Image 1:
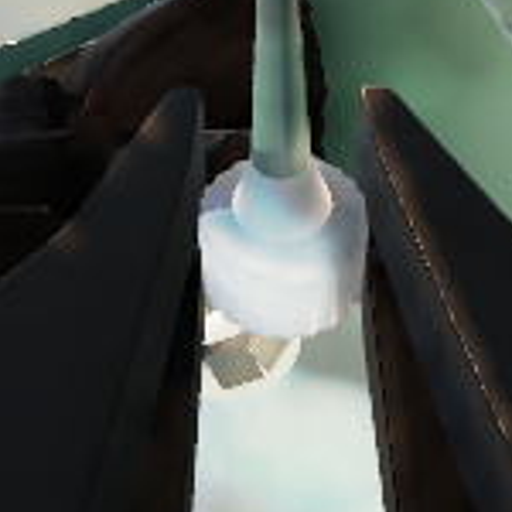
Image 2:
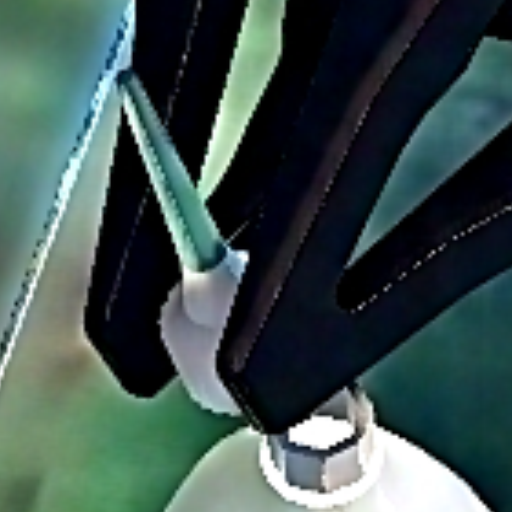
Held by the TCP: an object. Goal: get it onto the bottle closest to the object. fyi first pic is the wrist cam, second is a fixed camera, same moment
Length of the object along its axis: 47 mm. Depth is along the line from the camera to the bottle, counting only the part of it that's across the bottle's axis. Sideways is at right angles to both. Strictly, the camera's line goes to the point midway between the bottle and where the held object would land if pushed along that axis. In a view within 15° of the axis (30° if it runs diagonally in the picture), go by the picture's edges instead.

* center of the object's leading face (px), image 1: [283, 273]
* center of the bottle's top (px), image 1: [212, 306]
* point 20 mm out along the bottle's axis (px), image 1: [146, 197]
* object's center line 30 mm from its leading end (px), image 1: [278, 67]
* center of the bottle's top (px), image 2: [319, 413]
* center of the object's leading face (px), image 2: [251, 360]
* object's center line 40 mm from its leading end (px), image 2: [144, 120]
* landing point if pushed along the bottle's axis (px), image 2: [254, 382]
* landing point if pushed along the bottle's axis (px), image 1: [295, 295]

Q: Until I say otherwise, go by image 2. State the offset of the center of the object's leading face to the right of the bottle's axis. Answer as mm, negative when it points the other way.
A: -7

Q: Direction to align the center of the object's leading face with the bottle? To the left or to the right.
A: right

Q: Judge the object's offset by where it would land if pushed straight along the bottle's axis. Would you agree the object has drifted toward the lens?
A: No

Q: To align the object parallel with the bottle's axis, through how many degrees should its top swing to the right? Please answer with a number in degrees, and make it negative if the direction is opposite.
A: 12

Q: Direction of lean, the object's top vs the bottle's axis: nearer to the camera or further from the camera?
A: further

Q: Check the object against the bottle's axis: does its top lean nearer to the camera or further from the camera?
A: further

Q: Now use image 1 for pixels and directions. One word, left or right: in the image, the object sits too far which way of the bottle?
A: right

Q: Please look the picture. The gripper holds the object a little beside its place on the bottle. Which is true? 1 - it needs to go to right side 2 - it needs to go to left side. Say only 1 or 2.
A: 2
